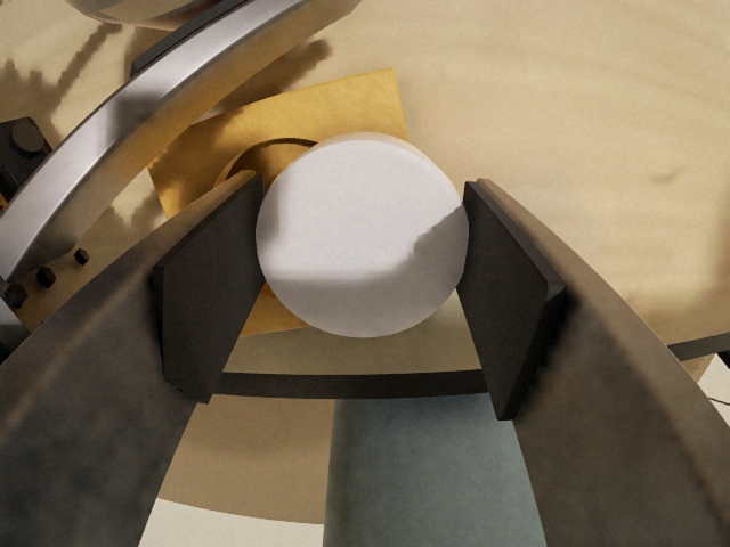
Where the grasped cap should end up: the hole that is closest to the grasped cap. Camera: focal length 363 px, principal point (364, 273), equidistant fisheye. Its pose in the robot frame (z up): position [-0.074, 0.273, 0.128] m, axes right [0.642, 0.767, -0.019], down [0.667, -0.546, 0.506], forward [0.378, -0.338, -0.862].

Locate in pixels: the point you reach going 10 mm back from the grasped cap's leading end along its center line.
(362, 236)
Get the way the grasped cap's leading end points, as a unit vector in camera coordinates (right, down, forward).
[0.01, -0.45, 0.89]
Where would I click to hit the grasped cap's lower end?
(363, 223)
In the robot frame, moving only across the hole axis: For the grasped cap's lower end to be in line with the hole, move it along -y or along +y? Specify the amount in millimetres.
18.4 mm -y
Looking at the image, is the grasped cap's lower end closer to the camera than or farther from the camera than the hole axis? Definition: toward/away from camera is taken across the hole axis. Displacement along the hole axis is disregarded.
Closer
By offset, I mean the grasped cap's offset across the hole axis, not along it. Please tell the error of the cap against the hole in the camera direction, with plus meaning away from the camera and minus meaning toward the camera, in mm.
-9.1 mm
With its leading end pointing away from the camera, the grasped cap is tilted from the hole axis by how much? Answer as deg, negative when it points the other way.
3.7
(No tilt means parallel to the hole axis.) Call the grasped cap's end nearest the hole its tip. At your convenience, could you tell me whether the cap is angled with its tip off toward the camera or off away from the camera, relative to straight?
Away
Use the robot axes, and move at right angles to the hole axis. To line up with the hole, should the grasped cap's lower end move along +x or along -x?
-x
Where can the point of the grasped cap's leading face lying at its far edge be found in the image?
(338, 298)
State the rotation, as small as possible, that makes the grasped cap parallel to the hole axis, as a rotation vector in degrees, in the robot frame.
[3, 3, 0]
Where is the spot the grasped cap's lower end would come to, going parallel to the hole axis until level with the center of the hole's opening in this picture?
(363, 219)
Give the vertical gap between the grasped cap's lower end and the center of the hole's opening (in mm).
3.3
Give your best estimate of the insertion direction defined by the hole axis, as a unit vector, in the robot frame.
[0.00, 0.00, -1.00]
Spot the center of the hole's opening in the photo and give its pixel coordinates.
(291, 227)
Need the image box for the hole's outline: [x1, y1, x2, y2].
[208, 138, 382, 302]
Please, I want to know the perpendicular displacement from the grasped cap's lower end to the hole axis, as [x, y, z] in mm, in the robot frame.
[-12.0, -18.4, 0.0]
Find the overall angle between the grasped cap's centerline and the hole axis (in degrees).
3.8
